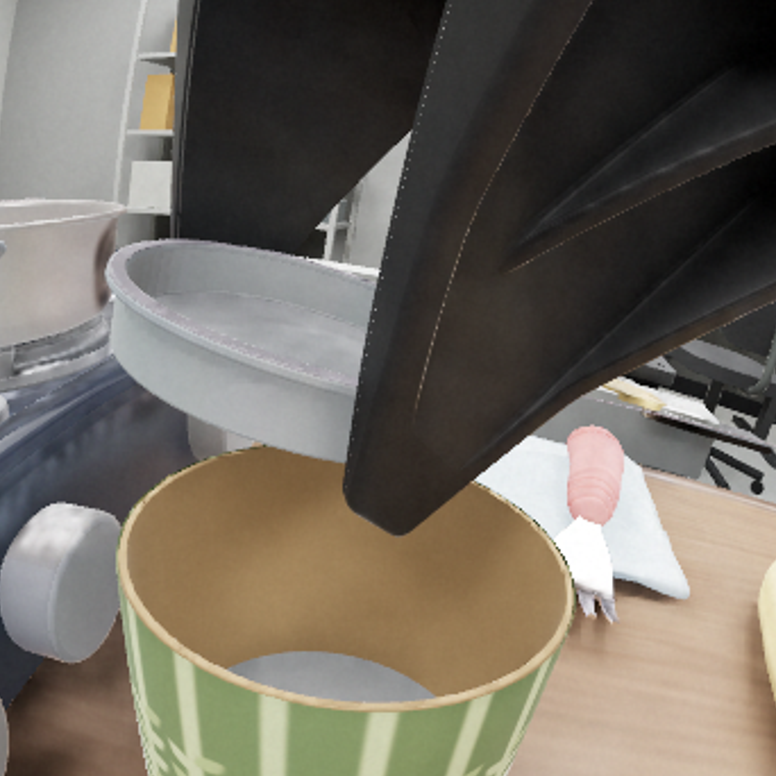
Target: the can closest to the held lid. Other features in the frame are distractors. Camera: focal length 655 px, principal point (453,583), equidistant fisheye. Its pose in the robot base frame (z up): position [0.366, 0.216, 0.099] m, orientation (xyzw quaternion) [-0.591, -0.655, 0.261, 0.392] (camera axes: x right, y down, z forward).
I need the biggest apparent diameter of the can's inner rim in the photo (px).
438 px
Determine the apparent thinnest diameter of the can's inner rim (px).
251 px
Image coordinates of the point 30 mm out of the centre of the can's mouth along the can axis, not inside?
(386,323)
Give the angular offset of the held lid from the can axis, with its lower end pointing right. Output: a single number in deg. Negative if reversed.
-11
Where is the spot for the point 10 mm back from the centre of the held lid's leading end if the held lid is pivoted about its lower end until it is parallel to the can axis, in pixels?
(307,305)
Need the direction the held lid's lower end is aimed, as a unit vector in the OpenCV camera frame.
[-0.39, 0.76, 0.52]
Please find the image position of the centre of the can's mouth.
(351,539)
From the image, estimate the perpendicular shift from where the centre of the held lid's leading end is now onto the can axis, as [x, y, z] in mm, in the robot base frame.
[20.4, 13.1, 0.0]
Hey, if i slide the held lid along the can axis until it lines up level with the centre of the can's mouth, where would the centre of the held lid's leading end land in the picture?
(289,462)
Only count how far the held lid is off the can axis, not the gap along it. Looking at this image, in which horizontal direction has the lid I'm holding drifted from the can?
To the left.
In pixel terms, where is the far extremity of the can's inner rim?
(353,448)
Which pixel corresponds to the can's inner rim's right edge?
(560,562)
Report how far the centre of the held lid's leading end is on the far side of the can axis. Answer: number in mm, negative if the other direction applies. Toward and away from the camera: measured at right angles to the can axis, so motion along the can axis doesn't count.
22
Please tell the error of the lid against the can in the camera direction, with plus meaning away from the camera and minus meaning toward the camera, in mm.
+22 mm
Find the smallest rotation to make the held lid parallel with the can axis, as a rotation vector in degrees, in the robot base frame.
[11, 0, 0]
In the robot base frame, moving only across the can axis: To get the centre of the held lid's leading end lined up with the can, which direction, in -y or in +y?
+y
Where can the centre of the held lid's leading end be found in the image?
(299,368)
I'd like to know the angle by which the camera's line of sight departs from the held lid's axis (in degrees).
71°
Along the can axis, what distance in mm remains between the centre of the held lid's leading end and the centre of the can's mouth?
16 mm
